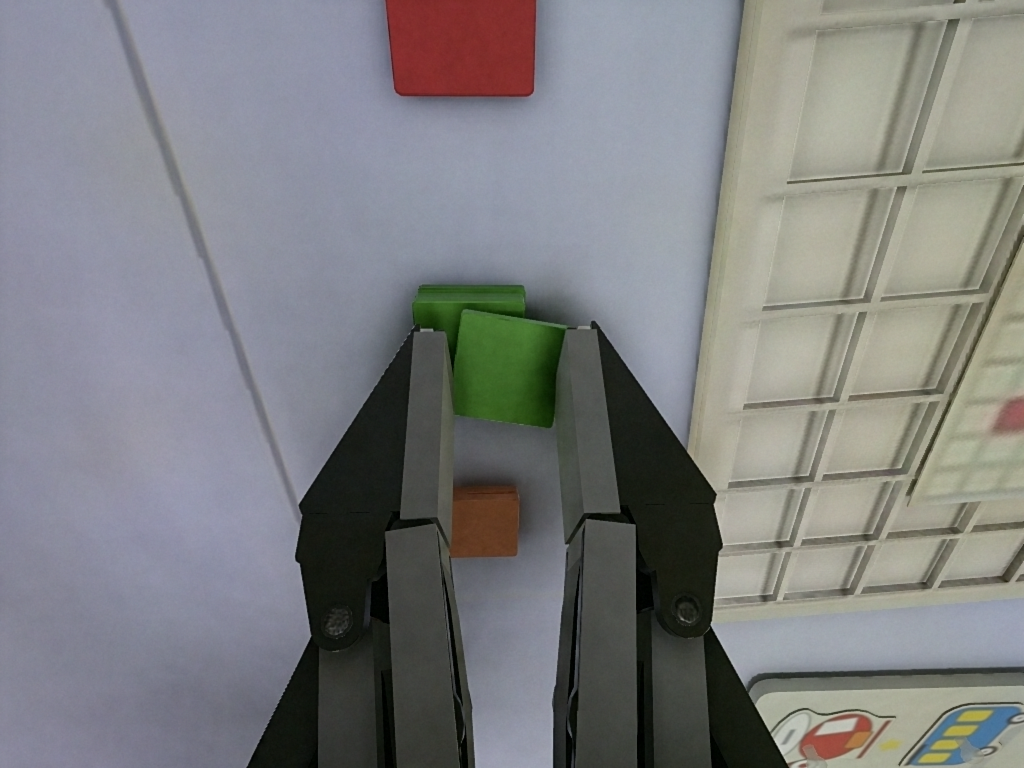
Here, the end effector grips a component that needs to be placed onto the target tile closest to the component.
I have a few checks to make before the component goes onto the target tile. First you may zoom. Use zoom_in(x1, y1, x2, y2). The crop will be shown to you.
zoom_in(400, 170, 700, 470)
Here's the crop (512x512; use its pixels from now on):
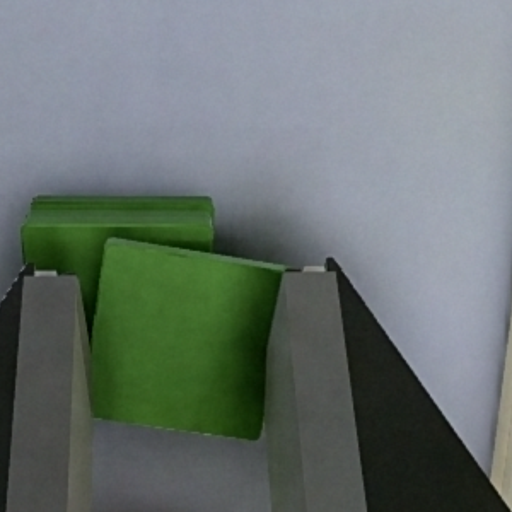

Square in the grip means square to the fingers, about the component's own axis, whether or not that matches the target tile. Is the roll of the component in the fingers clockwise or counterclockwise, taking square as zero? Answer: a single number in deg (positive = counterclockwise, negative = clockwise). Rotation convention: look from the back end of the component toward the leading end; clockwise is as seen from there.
-10

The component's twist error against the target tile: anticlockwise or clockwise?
The twist error is clockwise.

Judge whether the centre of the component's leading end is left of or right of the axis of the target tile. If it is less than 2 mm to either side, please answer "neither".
Right

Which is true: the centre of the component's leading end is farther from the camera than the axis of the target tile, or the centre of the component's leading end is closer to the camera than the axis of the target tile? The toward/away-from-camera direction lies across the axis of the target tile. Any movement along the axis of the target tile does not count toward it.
Farther

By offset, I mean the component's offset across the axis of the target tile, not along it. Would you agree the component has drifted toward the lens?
No

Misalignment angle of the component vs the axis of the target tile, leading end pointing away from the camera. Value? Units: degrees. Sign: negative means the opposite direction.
6
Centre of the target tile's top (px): [119, 310]
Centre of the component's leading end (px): [185, 339]
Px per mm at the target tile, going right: 7.1
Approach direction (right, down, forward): [-0.04, -0.52, 0.85]
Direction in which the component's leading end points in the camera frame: [-0.04, -0.43, 0.90]
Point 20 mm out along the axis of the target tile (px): [114, 387]
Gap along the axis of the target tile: 4.7 mm
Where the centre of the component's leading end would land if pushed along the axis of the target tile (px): [184, 323]
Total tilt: 6°
